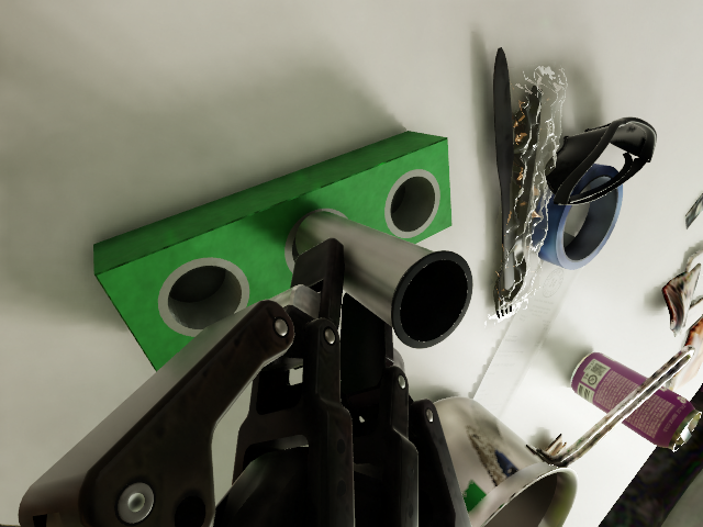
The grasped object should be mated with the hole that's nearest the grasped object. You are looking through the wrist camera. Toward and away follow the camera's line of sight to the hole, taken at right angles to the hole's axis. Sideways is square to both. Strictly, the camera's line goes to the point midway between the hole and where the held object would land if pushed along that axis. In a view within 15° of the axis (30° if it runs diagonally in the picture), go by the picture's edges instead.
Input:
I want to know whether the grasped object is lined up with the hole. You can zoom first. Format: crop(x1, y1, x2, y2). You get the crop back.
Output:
crop(240, 130, 490, 380)
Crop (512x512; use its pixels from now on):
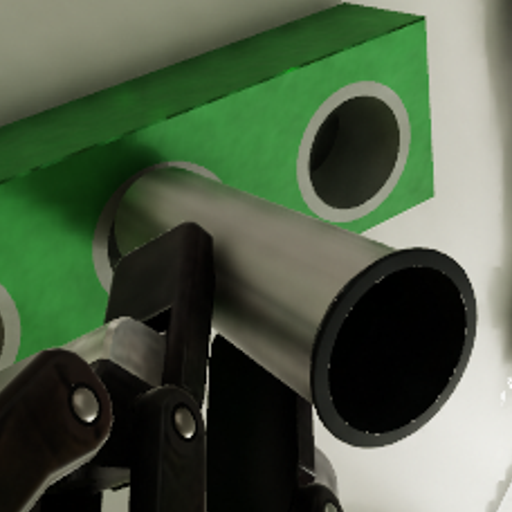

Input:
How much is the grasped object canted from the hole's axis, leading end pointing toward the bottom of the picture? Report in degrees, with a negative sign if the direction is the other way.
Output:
3

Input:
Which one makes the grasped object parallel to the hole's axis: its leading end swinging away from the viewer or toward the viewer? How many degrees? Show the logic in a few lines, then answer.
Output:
Leading end at (166, 222)
50 mm back along its center line: (284, 287)
If it were straight, that would be at (287, 307)
The difference has a component of 13.4 px toward the viewer
At about 3.88 px/mm, that's 13.4 / 3.88 = 3.5 mm
Its rear end leans asin(3.5 / 50) = 4° that way, so its leading end points away from the viewer
Answer: Toward, 4 degrees

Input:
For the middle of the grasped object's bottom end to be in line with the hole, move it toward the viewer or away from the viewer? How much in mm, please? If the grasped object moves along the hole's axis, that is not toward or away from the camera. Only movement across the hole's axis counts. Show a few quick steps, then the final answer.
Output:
Leading end at (166, 222), hole at (167, 239)
Gap along the axis ≈ 5.0 mm
Pushed straight in, it lands at (156, 215)
Its miss has a component of 22.5 px toward the viewer
Scale that way ≈ 3.43 px/mm
Offset = 22.5 / 3.43 = 6.6 mm
Answer: Away, 6.6 mm

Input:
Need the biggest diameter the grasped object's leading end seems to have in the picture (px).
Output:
113 px

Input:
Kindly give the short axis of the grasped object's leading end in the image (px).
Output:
98 px

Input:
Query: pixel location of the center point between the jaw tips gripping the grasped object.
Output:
(217, 286)

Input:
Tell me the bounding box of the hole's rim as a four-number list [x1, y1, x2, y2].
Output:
[107, 177, 222, 298]

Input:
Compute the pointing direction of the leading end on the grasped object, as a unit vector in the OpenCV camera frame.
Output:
[-0.50, -0.30, 0.81]

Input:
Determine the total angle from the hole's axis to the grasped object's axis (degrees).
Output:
5 degrees
